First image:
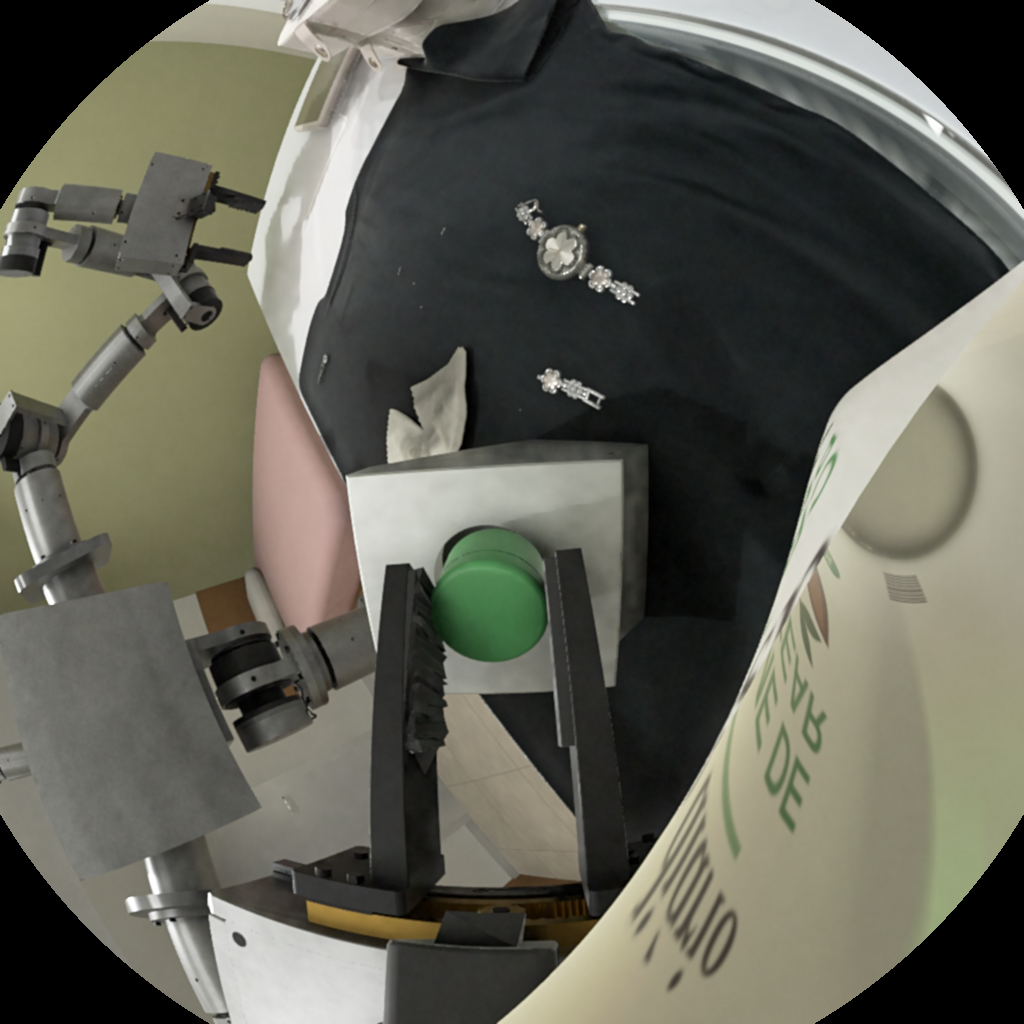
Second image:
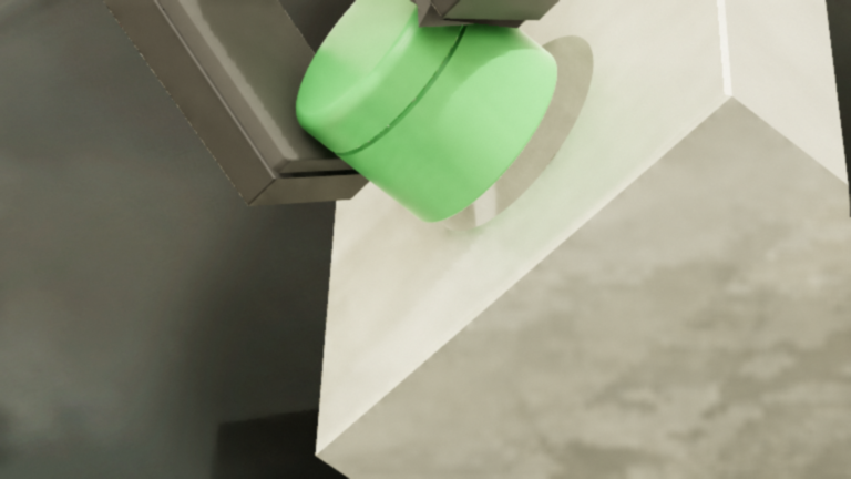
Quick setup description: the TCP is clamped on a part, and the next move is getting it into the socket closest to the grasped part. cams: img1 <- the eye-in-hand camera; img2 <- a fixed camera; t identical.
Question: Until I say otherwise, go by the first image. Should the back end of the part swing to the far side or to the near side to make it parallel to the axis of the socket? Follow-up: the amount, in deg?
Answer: Near side, 3 deg
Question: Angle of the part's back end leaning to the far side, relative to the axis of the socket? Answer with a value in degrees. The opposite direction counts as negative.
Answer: 3
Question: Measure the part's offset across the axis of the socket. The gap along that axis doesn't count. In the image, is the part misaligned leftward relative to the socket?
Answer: No
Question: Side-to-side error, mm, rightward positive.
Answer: 2.4 mm
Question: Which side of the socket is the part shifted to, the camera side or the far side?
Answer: The camera side, 2.1 mm.
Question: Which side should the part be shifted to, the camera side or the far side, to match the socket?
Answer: The far side, 2.1 mm.
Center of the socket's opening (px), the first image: [487, 577]
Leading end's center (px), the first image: [494, 576]
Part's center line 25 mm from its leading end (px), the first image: [488, 616]
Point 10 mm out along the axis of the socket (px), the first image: [485, 589]
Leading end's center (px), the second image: [486, 138]
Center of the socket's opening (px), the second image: [514, 132]
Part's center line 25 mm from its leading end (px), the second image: [363, 39]
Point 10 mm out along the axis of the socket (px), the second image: [464, 96]
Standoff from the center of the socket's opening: 3.1 mm
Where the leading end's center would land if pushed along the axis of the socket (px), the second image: [501, 149]
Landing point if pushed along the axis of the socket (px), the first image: [495, 572]
